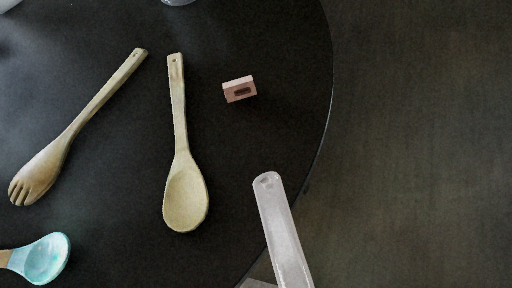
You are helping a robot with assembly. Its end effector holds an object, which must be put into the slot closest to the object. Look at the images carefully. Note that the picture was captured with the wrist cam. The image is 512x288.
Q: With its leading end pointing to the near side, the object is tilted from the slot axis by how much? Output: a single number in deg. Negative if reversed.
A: +1

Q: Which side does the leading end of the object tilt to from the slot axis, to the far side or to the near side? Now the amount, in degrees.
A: Near side, 1°

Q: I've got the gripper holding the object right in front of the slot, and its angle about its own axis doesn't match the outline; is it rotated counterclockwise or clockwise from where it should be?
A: It's rotated 8° counterclockwise from where it should be.

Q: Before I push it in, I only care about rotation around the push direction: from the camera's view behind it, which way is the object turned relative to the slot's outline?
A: Counterclockwise

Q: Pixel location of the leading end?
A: x=264, y=175

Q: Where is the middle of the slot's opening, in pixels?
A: x=242, y=91

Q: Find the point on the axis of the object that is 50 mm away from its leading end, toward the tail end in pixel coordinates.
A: x=276, y=214

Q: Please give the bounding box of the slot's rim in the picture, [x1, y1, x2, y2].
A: [233, 86, 251, 96]

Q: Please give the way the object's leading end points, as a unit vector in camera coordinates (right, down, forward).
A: [-0.12, -0.43, 0.90]

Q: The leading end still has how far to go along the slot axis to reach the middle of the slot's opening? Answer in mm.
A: Can't tell exactly from this far: about 220 to 269 mm. A closer look would settle it.

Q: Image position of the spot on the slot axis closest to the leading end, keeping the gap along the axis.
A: x=265, y=175

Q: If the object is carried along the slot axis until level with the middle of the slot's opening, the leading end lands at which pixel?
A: x=242, y=91
